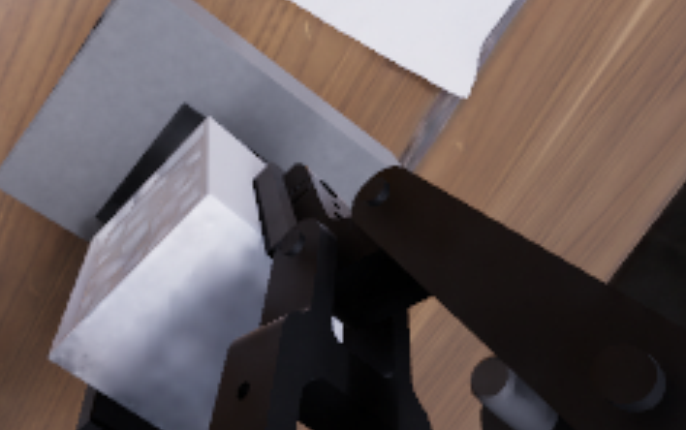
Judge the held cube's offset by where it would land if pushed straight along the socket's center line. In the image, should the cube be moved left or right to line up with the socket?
Left
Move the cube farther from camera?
Yes
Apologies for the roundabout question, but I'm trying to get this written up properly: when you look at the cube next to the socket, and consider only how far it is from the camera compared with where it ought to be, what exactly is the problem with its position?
It's too close to the camera
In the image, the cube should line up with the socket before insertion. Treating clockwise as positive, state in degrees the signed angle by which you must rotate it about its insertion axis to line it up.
-5°
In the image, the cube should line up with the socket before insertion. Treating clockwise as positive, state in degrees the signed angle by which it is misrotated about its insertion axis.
+5°
